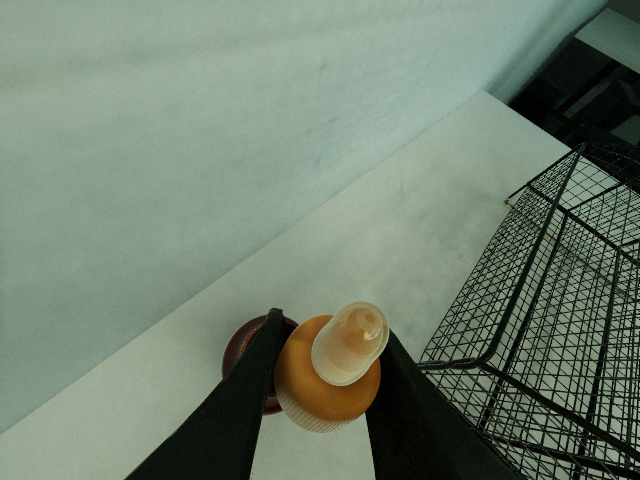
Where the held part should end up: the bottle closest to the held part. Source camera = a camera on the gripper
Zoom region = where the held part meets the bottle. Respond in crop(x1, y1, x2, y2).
crop(170, 230, 420, 480)
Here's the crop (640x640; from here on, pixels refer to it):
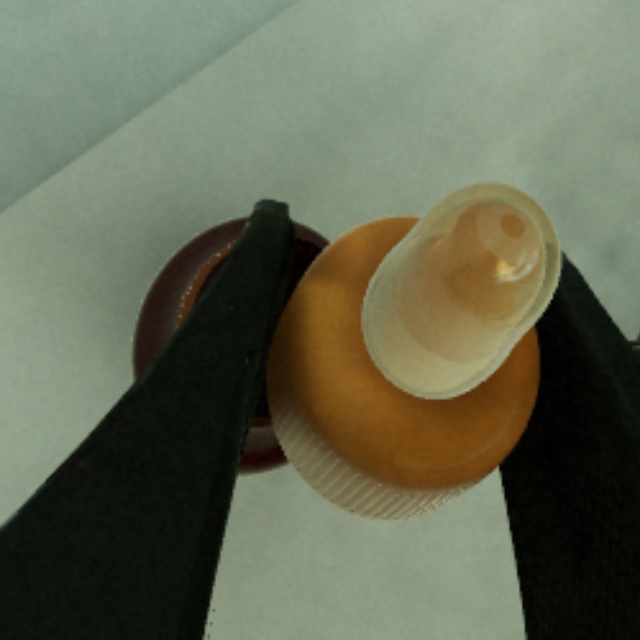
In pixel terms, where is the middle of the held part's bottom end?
(385, 371)
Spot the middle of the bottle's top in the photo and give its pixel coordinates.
(275, 320)
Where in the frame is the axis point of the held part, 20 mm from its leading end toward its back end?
(420, 322)
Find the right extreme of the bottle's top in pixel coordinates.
(356, 321)
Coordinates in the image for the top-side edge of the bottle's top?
(281, 234)
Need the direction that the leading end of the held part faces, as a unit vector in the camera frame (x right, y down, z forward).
[-0.20, 0.68, 0.71]
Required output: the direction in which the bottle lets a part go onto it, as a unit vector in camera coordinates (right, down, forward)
[-0.23, 0.48, 0.85]
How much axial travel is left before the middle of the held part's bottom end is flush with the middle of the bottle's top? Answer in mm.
Can't tell exactly from nearly end-on: probably 3 to 15 mm. A look from the side would help.
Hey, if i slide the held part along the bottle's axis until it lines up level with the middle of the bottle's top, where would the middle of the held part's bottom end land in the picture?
(374, 372)
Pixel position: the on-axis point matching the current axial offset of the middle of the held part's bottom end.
(279, 316)
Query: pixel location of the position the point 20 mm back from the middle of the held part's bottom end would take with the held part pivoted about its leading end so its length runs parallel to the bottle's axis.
(426, 370)
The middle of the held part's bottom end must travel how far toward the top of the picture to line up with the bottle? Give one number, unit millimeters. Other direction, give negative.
7
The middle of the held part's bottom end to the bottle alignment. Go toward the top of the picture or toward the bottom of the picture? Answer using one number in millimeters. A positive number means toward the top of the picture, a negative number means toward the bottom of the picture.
7
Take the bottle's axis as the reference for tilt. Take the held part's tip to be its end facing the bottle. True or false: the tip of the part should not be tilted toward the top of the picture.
False
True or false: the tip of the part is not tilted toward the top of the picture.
True
